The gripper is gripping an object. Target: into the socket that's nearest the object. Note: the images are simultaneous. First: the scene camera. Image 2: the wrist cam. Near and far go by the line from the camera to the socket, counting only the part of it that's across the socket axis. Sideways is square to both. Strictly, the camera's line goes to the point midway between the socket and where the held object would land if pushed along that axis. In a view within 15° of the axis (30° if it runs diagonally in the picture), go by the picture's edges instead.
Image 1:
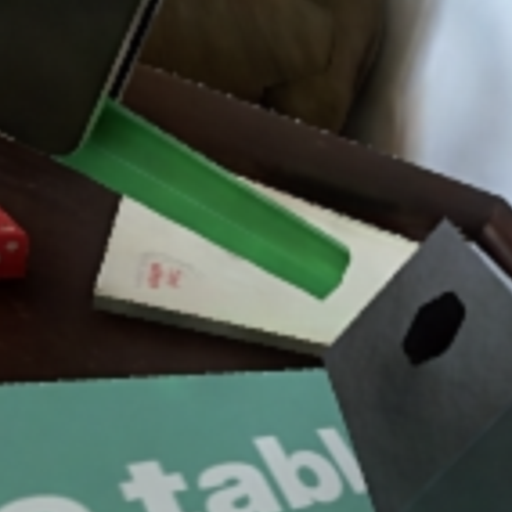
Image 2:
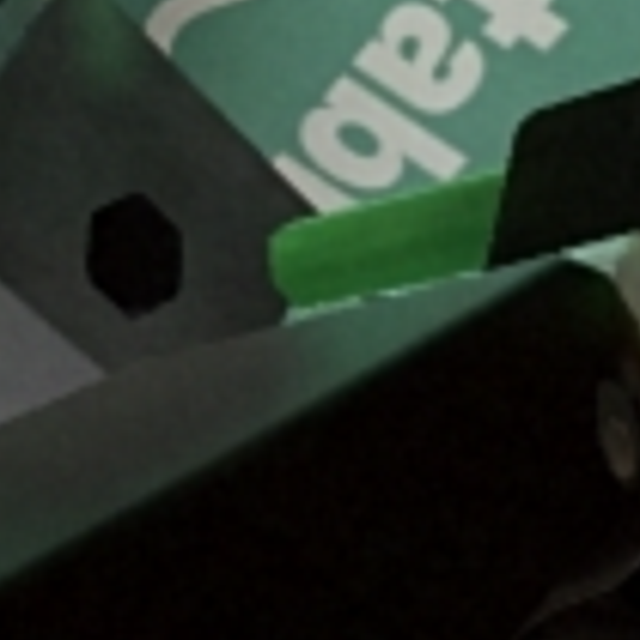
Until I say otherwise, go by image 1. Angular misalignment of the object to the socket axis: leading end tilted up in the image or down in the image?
up
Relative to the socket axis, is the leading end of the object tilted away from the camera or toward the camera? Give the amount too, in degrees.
toward, 8°
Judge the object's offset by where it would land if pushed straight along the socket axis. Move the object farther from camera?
No
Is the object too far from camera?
Yes
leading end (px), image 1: [335, 274]
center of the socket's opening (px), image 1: [432, 328]
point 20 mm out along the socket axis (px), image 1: [317, 244]
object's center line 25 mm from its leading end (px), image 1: [139, 160]
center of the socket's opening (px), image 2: [135, 255]
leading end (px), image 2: [295, 266]
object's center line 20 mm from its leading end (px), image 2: [471, 223]
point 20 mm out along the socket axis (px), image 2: [269, 216]
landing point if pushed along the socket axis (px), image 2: [221, 284]
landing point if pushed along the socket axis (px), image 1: [394, 314]
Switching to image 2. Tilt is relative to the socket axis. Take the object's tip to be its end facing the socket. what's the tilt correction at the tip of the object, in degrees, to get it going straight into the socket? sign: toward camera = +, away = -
-9°
